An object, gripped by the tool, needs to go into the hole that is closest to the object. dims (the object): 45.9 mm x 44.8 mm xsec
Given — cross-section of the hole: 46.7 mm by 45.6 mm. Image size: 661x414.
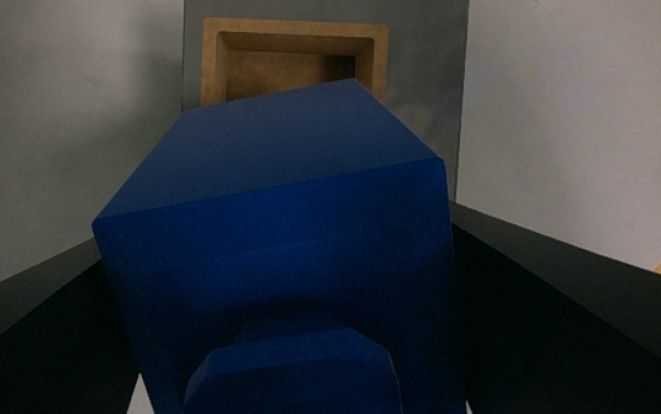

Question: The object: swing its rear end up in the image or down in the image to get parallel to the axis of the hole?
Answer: up

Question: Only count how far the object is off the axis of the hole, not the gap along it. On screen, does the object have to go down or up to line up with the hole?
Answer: Up

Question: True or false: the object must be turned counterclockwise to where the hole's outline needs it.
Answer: False

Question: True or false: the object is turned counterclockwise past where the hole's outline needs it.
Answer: True

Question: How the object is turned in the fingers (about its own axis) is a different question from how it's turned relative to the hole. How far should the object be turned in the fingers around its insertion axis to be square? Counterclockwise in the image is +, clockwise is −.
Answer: -7°

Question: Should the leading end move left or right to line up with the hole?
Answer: right
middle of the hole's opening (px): (292, 112)
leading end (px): (283, 174)
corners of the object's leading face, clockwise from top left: (181, 110), (356, 76), (378, 233), (219, 260)

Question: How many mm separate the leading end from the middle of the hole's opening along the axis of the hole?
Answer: Can't tell exactly when looking along the axis: about 3 to 19 mm. A look from the side would settle it.
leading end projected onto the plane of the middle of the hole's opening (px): (283, 170)
